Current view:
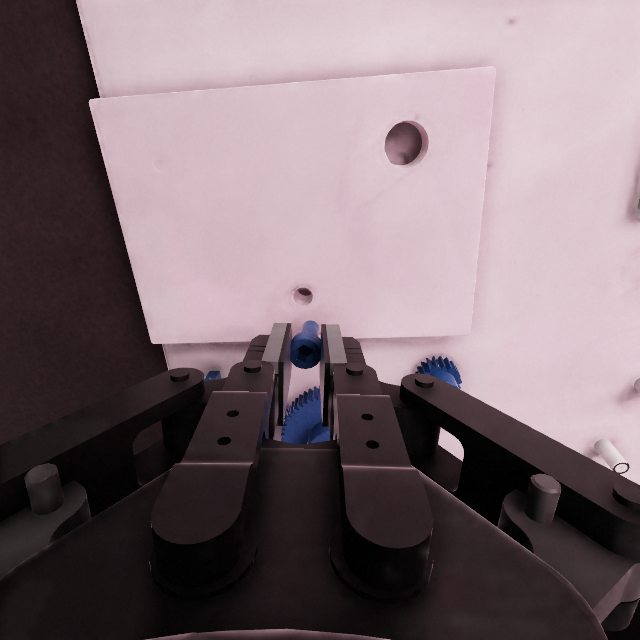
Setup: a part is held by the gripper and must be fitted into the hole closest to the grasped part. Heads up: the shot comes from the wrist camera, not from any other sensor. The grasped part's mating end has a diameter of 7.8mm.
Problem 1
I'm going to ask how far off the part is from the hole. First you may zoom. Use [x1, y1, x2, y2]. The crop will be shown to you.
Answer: [220, 260, 340, 380]
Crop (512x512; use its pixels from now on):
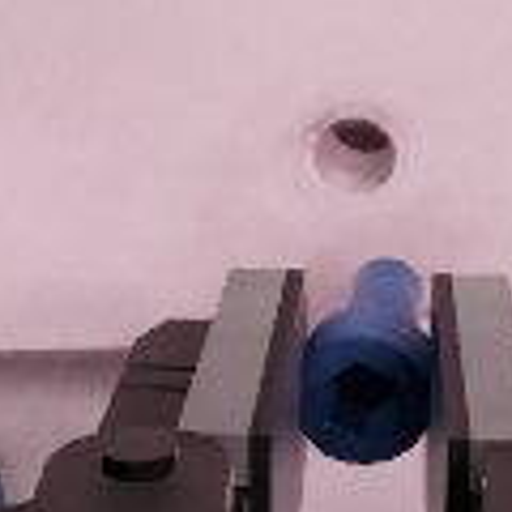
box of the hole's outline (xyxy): [314, 119, 393, 195]
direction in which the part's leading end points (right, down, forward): [0.06, -0.33, 0.94]
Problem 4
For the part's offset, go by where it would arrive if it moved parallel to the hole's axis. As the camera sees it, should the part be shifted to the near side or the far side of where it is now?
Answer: the near side
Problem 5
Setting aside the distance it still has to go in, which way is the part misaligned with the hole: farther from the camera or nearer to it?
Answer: Farther
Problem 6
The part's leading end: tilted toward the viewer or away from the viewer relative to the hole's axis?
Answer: away
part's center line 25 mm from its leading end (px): (363, 394)
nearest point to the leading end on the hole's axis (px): (342, 195)
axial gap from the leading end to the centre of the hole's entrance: 10.3 mm
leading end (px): (387, 292)
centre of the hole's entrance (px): (353, 157)
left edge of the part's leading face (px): (349, 283)
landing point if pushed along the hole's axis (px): (395, 251)
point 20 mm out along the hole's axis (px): (331, 234)
